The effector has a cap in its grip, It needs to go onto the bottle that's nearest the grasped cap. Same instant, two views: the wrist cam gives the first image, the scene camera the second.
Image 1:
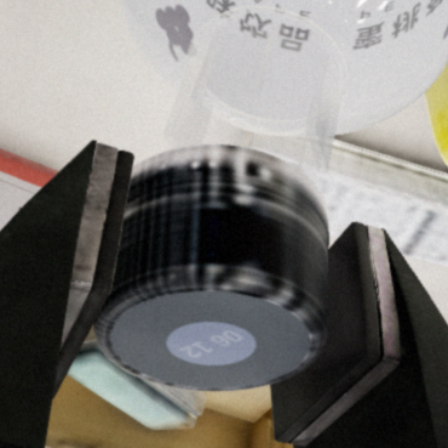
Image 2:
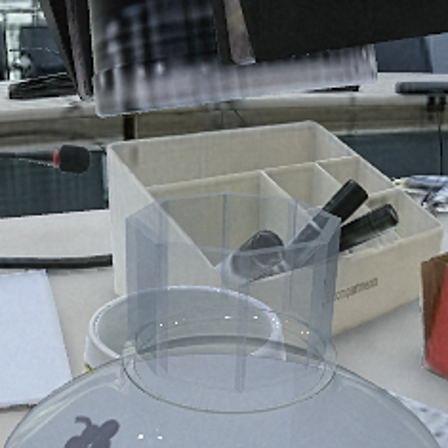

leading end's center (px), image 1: (216, 218)
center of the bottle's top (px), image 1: (244, 154)
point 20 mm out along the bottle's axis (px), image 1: (216, 256)
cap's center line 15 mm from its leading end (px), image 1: (212, 308)
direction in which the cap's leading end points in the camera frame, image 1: [-0.01, -0.78, 0.62]
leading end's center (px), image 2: (237, 98)
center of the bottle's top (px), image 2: (235, 217)
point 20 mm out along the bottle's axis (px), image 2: (238, 51)
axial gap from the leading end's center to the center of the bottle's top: 14.7 mm
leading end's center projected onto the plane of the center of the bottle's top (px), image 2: (235, 222)
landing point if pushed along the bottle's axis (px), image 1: (237, 145)

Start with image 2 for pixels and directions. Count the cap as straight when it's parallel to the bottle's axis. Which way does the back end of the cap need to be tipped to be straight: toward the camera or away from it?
The back end needs to be tipped toward the camera.

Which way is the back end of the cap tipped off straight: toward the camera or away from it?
The back end is tipped away from the camera.

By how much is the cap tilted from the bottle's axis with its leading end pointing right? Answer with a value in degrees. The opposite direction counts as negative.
8.2

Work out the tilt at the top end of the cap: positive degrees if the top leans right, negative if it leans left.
-8.2°

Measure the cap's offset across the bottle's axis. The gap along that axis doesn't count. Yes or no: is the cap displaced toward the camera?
Yes
